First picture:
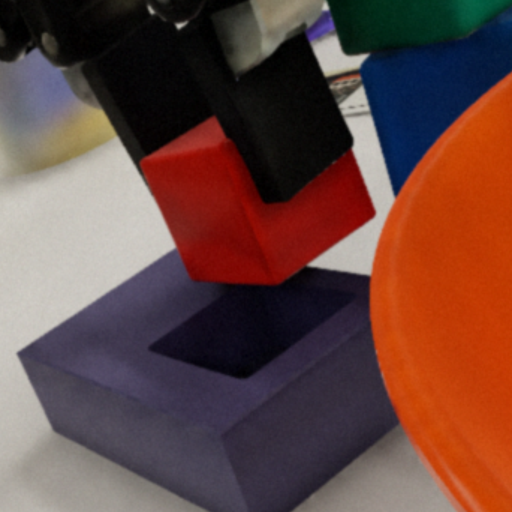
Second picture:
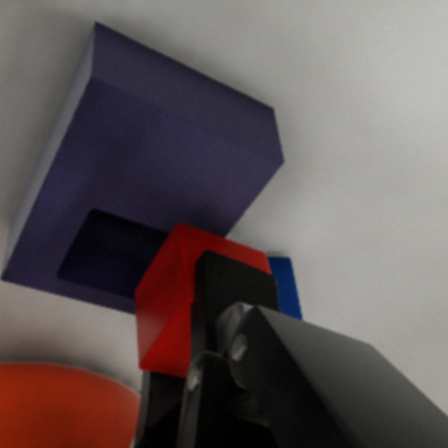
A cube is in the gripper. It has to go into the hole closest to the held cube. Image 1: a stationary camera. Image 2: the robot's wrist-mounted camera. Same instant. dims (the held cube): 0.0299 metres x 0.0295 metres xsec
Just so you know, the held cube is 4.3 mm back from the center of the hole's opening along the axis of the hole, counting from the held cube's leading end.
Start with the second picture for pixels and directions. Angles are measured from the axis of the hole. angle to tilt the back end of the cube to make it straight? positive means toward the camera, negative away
-6°
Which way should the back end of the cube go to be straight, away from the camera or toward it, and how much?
Away from the camera, 6 degrees.
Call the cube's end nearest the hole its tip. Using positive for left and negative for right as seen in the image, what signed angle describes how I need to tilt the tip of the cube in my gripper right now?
-3°
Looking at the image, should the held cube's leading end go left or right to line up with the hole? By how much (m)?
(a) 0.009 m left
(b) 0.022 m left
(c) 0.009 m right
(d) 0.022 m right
b
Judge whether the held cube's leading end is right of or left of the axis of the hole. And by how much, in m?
right, 0.022 m
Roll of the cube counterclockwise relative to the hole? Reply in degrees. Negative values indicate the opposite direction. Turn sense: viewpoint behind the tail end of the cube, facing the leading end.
-1
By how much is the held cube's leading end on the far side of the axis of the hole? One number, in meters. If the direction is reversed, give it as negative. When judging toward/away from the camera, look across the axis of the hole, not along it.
0.001
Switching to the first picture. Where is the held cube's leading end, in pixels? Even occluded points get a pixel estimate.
(280, 251)
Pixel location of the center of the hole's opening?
(247, 323)
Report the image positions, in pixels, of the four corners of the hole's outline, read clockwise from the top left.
(144, 349), (251, 275), (361, 294), (243, 381)
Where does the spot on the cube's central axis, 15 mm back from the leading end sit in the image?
(254, 187)
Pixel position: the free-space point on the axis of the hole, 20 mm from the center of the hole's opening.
(216, 234)
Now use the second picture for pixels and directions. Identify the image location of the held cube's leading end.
(199, 271)
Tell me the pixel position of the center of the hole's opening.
(124, 260)
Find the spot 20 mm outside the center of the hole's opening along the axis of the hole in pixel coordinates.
(122, 314)
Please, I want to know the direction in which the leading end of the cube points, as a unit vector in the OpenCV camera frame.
[-0.17, -0.74, 0.66]
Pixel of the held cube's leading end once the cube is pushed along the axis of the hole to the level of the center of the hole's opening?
(198, 260)
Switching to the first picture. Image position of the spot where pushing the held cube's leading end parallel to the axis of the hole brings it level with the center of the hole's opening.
(286, 268)
